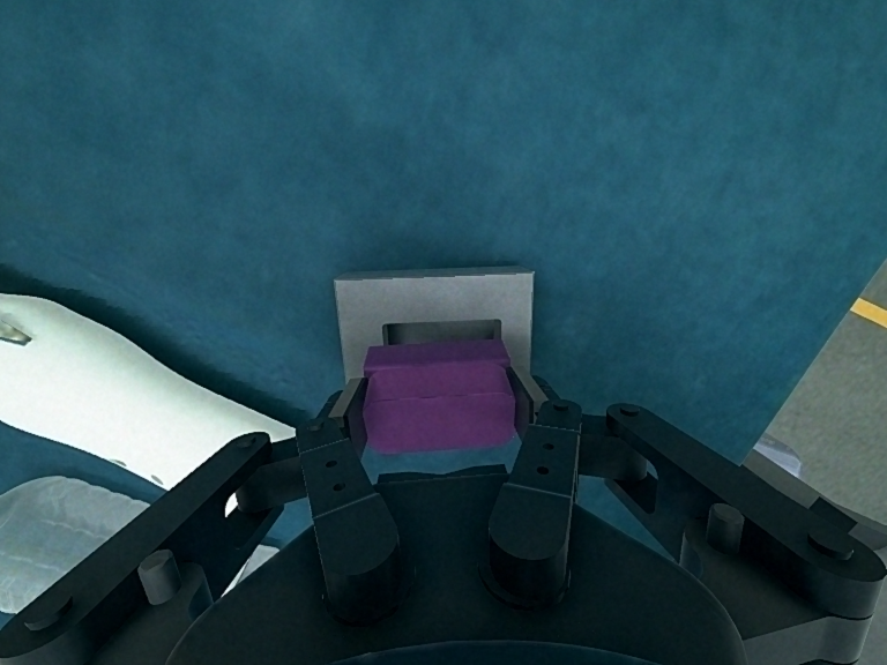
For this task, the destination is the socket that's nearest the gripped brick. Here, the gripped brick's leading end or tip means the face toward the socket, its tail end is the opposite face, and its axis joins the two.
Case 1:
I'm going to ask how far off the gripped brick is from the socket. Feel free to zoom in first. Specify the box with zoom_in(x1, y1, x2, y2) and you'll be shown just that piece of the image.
zoom_in(300, 250, 510, 460)
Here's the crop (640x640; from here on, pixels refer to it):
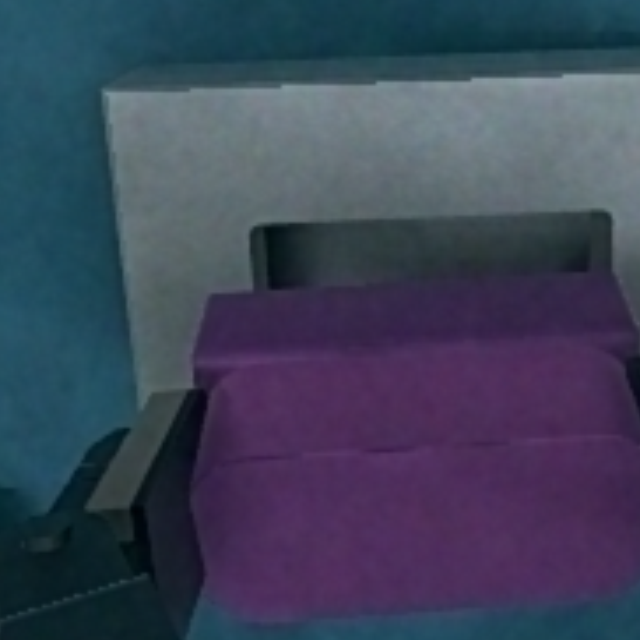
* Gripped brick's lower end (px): (416, 366)
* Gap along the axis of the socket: 29.8 mm
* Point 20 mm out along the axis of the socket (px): (440, 345)
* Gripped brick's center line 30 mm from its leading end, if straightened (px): (423, 451)
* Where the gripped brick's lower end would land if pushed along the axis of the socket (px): (411, 305)

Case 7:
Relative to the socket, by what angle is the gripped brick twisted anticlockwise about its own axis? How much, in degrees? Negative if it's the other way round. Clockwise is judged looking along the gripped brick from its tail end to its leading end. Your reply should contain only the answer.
1
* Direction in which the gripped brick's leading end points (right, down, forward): [-0.06, -0.48, 0.87]

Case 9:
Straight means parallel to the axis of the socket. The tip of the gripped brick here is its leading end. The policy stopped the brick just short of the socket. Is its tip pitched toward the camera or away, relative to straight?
Its tip is pitched toward the camera.

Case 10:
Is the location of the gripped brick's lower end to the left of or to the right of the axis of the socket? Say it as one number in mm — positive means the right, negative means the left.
-4.4

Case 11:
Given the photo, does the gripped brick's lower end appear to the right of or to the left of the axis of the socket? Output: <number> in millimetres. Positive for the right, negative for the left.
-4.4
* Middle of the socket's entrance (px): (434, 306)
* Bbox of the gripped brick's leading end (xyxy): [202, 268, 619, 456]
